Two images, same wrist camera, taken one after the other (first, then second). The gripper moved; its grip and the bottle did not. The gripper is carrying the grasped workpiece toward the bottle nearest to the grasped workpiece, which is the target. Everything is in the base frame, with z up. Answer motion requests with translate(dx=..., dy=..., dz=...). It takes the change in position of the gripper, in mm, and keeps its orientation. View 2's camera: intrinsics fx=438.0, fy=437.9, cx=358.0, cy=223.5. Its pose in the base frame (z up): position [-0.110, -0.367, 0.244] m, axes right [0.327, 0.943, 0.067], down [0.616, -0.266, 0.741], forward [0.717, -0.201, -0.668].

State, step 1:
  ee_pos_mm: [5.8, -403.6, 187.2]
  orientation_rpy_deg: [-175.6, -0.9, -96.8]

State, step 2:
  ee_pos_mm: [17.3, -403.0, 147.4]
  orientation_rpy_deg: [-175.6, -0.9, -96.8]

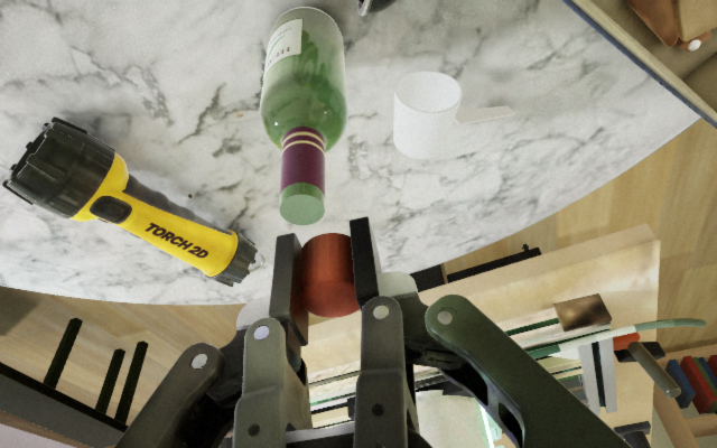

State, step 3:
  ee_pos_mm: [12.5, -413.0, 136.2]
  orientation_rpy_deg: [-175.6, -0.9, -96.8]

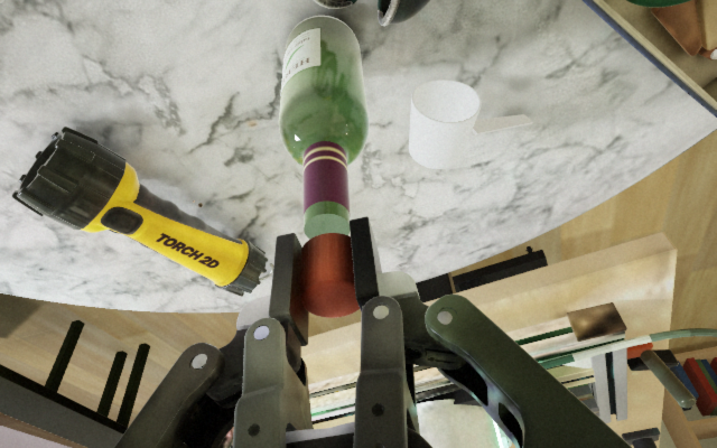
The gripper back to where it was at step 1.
translate(dx=-6.7, dy=9.4, dz=51.0)

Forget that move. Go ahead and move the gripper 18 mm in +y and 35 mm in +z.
translate(dx=0.0, dy=18.0, dz=35.0)

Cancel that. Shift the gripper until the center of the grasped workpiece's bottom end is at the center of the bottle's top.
translate(dx=10.9, dy=-5.9, dz=-23.3)
